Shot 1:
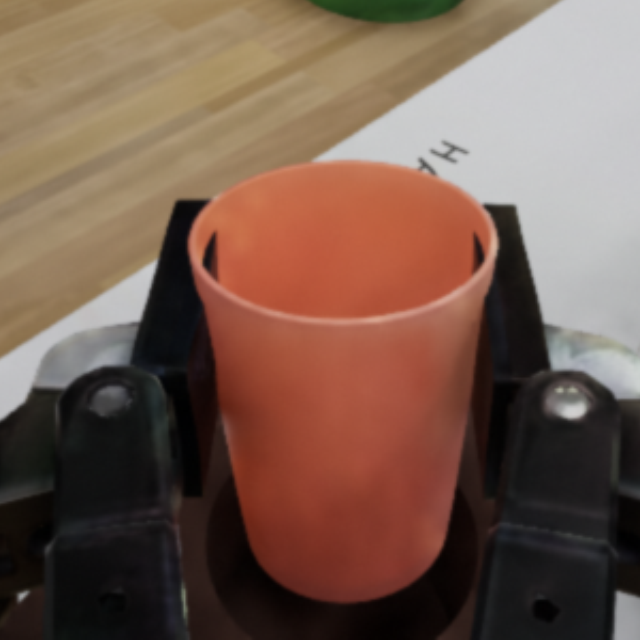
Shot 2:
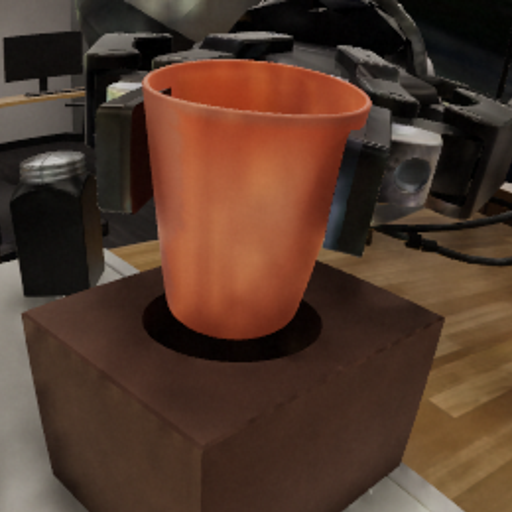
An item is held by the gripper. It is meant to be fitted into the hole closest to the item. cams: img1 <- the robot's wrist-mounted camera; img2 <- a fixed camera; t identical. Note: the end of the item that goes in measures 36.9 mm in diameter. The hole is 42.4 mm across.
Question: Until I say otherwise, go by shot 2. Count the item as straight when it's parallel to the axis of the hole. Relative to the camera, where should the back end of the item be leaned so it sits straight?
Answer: Away from the camera

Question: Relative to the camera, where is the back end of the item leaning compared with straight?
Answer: Toward the camera

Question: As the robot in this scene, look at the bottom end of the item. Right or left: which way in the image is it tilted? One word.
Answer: left

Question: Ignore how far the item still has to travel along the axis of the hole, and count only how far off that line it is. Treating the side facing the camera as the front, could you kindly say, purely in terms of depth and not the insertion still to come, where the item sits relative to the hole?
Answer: Behind it

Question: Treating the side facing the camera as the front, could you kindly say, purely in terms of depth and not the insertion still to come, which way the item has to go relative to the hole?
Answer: Toward the front

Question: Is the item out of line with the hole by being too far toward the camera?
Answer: No
